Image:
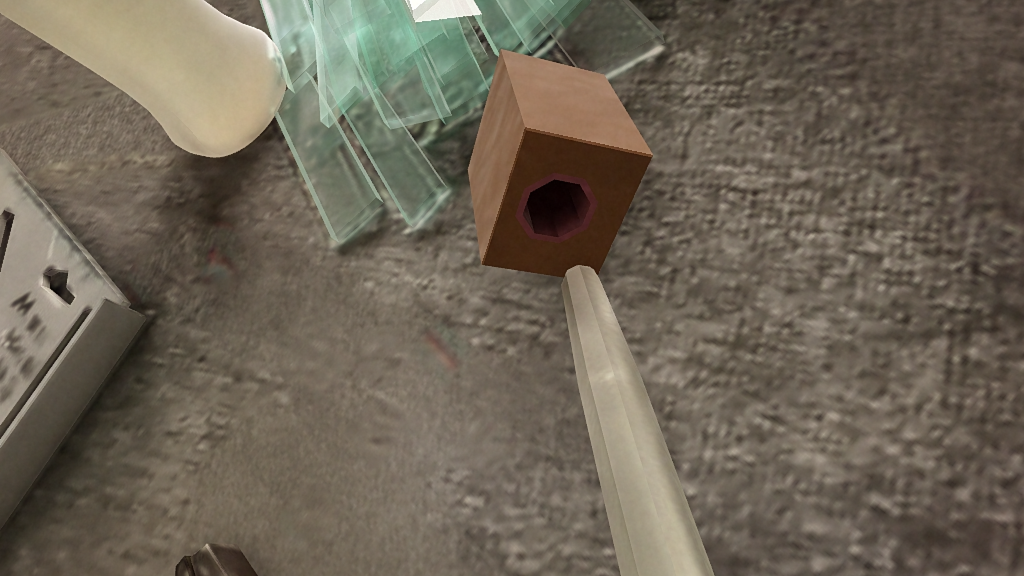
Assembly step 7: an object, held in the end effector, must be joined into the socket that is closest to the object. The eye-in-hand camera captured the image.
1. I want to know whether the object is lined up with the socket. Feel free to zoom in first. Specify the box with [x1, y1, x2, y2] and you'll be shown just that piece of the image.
[410, 170, 720, 480]
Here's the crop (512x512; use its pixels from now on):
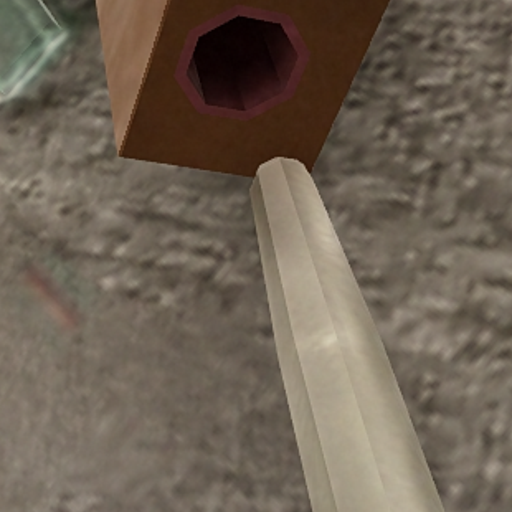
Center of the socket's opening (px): (242, 65)
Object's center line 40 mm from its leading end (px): (361, 457)
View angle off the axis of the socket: 35°
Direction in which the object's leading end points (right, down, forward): [-0.10, -0.63, 0.77]
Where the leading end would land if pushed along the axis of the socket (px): (237, 49)

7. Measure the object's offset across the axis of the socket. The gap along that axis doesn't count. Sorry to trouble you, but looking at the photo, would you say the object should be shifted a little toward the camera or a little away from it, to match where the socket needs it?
away

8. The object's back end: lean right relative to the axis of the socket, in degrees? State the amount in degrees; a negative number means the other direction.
-1
